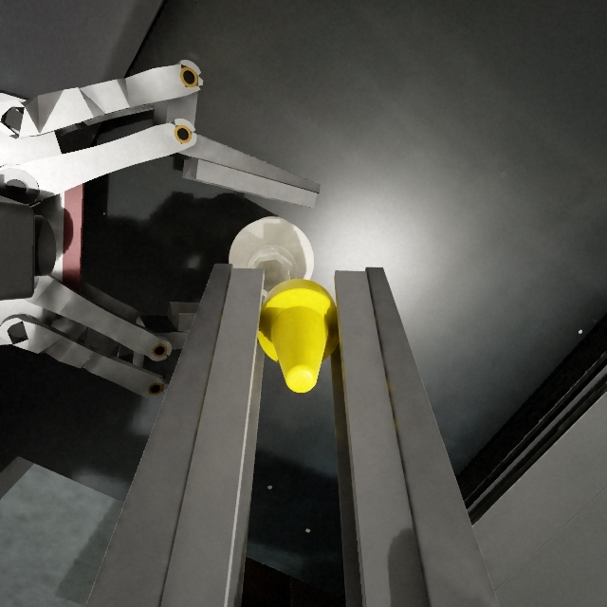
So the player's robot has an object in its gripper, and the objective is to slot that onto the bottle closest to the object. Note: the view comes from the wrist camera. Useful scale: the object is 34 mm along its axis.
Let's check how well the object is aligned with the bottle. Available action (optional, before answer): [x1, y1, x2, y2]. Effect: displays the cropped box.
[150, 200, 360, 410]
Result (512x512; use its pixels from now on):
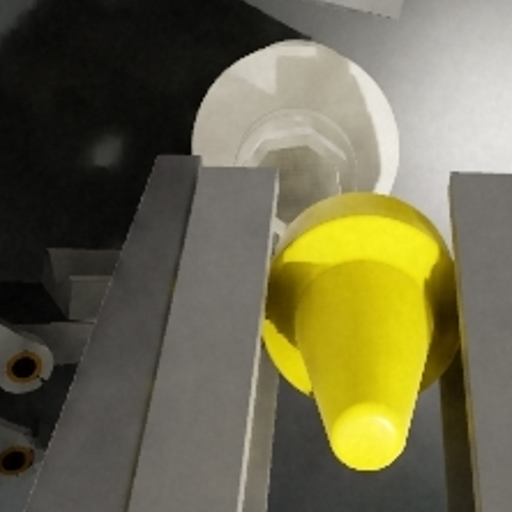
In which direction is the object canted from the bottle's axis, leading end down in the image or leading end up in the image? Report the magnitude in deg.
up, 1°
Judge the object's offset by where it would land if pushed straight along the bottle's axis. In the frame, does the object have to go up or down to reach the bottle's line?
It has to go up in the frame.
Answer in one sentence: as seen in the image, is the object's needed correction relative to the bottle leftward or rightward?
Its needed correction is leftward.
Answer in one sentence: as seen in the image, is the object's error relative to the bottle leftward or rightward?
Its error is rightward.
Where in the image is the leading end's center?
(361, 280)
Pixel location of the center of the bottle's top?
(294, 192)
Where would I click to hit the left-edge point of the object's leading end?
(270, 280)
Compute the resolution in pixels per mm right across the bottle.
7.8
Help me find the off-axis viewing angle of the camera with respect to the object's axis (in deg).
19°
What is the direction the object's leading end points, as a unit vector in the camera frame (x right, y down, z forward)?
[-0.03, -0.29, 0.96]
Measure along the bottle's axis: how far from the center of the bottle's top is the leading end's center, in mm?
Unclear when looking along the axis: roughly 11 to 22 mm. A side view would help.
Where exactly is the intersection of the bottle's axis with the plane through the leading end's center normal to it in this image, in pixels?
(293, 227)
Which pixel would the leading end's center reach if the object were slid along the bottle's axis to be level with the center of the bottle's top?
(351, 235)
